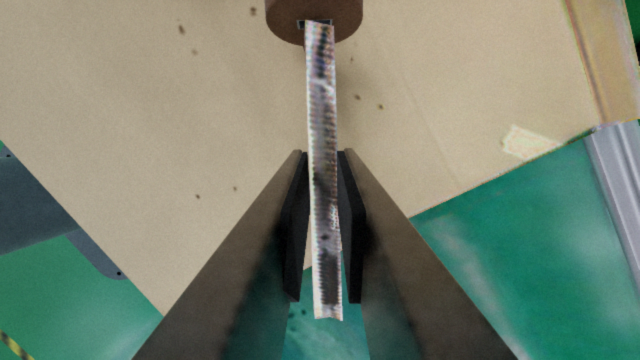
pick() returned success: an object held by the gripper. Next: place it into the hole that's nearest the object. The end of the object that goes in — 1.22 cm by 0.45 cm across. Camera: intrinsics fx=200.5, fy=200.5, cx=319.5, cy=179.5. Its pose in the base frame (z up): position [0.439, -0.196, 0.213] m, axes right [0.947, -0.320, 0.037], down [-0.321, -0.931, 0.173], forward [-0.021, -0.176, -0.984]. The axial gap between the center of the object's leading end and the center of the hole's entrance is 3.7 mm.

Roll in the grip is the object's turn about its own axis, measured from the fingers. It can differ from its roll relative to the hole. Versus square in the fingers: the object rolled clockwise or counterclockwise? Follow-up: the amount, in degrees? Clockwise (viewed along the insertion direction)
Clockwise, 12 deg
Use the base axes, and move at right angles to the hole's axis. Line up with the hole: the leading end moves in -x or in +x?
-x
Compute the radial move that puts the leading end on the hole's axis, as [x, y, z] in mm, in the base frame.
[-1.4, 0.4, -7.3]
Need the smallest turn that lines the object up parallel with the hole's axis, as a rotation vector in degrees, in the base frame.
[1, 0, 0]
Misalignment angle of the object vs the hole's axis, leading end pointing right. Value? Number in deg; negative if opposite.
0
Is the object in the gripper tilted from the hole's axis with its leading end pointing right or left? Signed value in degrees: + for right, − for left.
0
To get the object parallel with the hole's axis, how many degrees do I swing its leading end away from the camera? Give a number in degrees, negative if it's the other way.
-1
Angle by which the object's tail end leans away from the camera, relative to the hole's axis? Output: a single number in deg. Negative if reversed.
-1
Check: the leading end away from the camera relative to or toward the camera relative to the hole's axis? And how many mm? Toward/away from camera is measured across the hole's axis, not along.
Toward, 7.2 mm
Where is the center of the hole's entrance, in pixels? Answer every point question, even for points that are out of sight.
(314, 24)
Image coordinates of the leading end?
(318, 24)
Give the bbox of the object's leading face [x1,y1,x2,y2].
[303, 19, 333, 28]
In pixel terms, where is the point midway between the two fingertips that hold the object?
(323, 179)
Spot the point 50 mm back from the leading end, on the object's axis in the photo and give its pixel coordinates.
(321, 145)
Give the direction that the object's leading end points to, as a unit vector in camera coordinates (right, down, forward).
[-0.03, -0.99, -0.16]
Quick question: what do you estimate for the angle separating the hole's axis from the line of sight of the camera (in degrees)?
62 deg
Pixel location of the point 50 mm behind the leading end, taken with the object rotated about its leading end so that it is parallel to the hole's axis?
(322, 145)
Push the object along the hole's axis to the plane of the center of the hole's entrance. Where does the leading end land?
(318, 14)
